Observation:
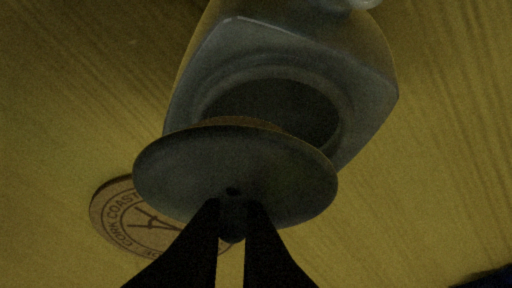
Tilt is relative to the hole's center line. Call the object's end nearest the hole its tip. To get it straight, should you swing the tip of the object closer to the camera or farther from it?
farther
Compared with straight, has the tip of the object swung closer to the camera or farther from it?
closer
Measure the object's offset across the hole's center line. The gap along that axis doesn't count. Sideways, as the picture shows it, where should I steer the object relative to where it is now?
Further right
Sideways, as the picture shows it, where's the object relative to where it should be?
Too far left
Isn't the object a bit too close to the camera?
No
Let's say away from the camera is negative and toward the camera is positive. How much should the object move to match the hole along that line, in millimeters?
+0.7 mm
